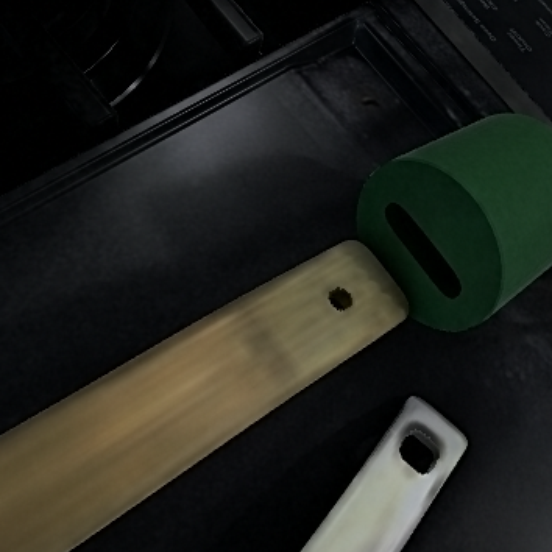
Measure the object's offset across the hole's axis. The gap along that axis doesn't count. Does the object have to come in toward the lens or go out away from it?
in

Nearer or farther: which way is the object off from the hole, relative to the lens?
Farther

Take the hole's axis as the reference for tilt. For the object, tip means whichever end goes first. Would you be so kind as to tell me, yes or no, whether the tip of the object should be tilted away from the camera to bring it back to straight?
No
